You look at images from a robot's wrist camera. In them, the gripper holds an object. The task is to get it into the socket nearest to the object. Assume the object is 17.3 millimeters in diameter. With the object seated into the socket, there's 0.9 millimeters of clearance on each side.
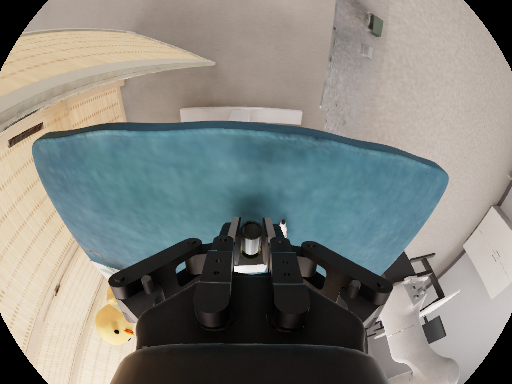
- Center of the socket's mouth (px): [250, 249]
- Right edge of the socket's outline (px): [260, 249]
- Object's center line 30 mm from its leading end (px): [251, 234]
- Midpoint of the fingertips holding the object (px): [251, 232]
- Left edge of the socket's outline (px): [240, 248]
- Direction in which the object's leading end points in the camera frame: [-0.04, 0.55, 0.83]
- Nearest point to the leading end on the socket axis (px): [250, 246]
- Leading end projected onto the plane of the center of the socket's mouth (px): [250, 248]
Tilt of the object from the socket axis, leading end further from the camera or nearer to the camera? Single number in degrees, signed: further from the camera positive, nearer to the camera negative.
1
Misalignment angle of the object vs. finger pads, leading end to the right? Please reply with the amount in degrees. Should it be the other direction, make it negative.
0
